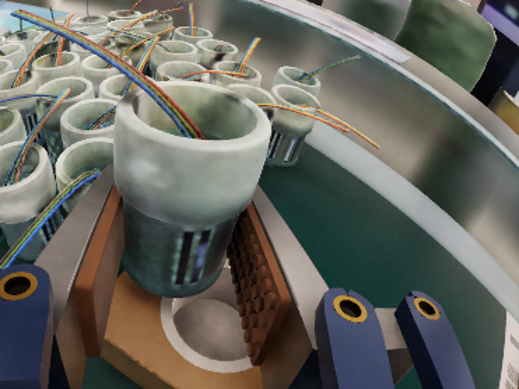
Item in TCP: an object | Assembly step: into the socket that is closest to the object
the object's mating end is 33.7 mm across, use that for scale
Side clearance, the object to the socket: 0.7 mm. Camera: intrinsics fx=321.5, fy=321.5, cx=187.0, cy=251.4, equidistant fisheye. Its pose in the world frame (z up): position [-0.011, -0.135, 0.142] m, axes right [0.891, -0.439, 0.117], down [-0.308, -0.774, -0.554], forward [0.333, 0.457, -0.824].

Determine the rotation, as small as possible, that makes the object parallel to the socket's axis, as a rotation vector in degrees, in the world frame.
[5, -3, 0]
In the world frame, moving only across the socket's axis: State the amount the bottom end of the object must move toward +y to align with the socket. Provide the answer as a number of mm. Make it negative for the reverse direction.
-21.6
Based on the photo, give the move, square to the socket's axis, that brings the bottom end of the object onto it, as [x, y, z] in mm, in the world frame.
[9.8, -21.6, 0.0]
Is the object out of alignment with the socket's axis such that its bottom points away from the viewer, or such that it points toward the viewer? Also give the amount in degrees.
toward, 5.3°
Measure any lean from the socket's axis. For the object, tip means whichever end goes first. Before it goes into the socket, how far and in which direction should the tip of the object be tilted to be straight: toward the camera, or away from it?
5.3° away from the camera
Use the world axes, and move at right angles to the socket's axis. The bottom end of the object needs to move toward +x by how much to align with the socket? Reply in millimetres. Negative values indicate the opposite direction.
9.8
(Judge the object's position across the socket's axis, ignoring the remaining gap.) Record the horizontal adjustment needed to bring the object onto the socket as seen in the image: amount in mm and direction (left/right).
21.8 mm right
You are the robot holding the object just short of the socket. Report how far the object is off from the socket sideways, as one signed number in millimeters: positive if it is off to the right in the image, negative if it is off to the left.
-21.8 mm
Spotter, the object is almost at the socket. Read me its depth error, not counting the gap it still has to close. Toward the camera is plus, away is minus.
-9.3 mm
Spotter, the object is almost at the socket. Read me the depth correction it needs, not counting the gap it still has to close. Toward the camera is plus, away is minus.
+9.3 mm
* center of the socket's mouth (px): (223, 311)
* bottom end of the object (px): (173, 255)
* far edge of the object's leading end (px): (187, 221)
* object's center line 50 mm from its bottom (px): (194, 116)
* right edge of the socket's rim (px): (271, 325)
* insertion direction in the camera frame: [-0.12, 0.55, 0.82]
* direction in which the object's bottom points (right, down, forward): [-0.13, 0.63, 0.77]
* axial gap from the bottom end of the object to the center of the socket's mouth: 9.9 mm
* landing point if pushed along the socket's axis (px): (170, 270)
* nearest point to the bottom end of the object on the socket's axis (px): (230, 298)
